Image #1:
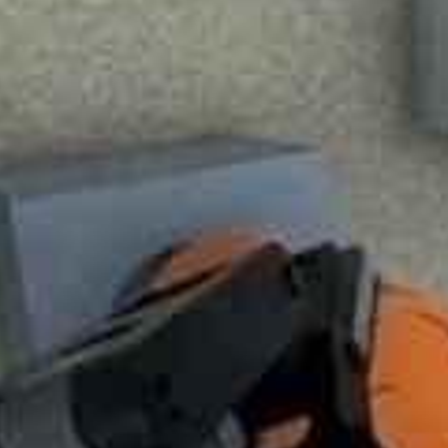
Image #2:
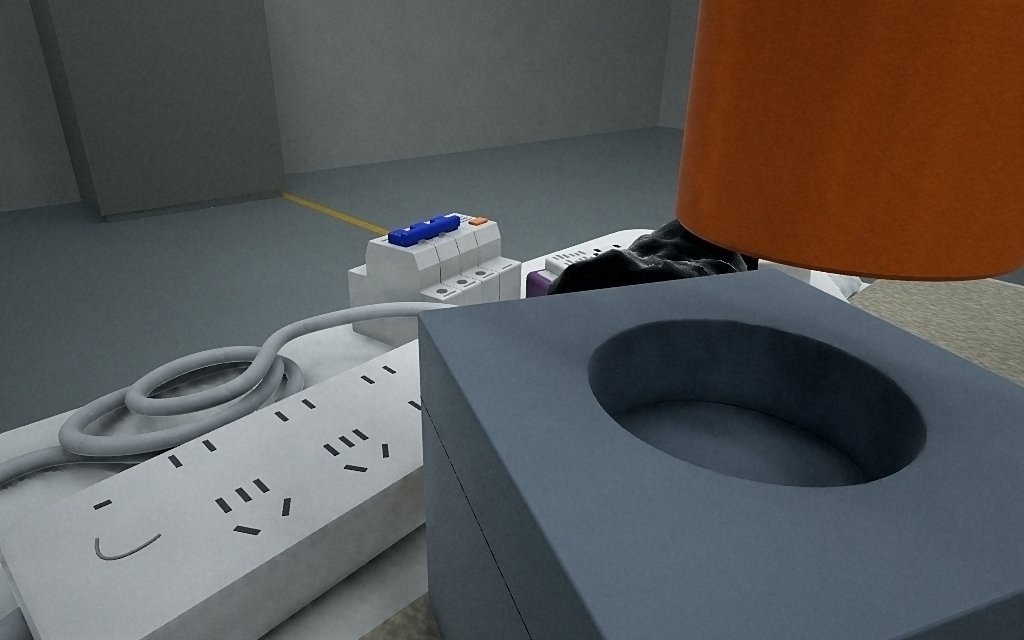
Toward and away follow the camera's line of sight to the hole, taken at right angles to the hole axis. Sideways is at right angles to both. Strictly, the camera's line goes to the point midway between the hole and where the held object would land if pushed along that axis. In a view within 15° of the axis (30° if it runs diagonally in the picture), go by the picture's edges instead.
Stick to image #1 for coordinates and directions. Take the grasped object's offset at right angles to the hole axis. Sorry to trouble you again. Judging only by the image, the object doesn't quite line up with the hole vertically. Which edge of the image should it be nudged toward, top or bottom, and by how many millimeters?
Bottom, 9.9 mm
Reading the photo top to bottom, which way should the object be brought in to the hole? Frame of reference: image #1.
Toward the bottom
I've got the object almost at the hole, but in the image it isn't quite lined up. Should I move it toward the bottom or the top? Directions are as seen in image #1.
bottom
